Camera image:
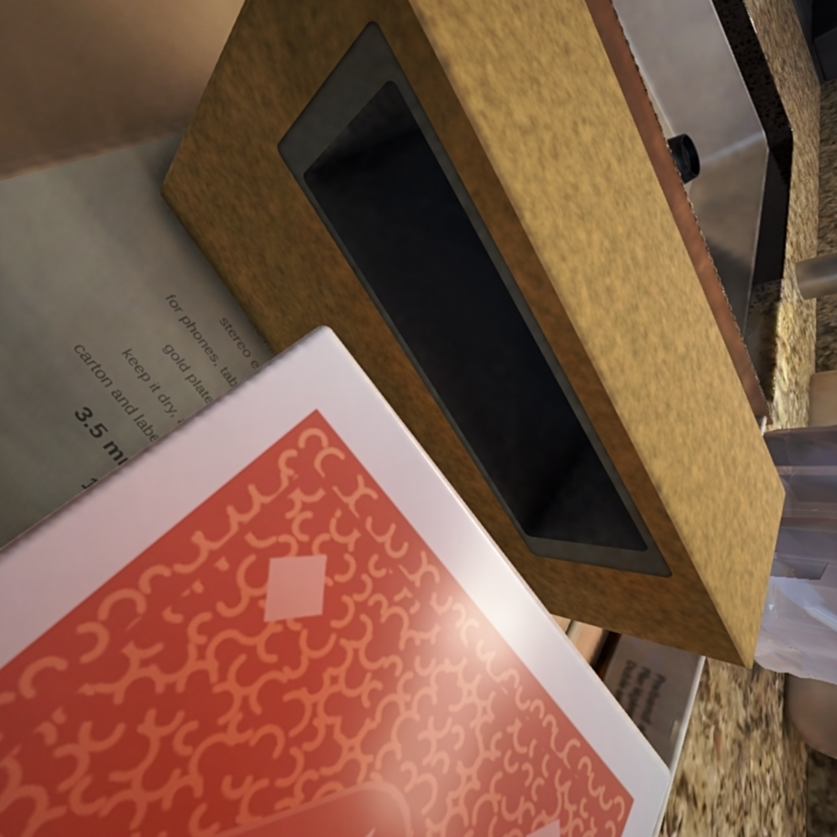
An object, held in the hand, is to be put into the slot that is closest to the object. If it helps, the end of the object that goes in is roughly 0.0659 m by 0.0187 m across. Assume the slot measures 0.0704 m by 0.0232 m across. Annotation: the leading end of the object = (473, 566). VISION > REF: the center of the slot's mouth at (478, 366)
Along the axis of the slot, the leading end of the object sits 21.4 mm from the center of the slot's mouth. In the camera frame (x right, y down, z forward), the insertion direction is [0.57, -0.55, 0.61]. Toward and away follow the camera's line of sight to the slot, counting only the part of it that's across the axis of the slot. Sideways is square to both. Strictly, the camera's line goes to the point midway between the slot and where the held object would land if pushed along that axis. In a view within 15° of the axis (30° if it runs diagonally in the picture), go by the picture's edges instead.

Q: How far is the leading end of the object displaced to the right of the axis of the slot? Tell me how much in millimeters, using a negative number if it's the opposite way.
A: +15.7
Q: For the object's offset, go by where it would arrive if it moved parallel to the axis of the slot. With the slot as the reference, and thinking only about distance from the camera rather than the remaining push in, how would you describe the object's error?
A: Further from the camera than the target
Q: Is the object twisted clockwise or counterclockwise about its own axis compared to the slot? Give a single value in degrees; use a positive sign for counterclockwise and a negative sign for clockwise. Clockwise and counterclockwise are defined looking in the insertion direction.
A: +5
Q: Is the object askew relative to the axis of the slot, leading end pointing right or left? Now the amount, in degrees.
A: 1 deg right
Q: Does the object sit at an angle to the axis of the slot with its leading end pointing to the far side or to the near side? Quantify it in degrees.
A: 4 deg to the near side
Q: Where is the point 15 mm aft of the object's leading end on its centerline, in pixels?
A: (389, 685)
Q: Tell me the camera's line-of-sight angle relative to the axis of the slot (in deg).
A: 49
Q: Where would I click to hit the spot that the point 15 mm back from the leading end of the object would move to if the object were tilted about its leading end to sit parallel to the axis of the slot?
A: (392, 686)
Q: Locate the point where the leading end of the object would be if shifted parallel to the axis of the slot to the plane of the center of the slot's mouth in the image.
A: (551, 450)
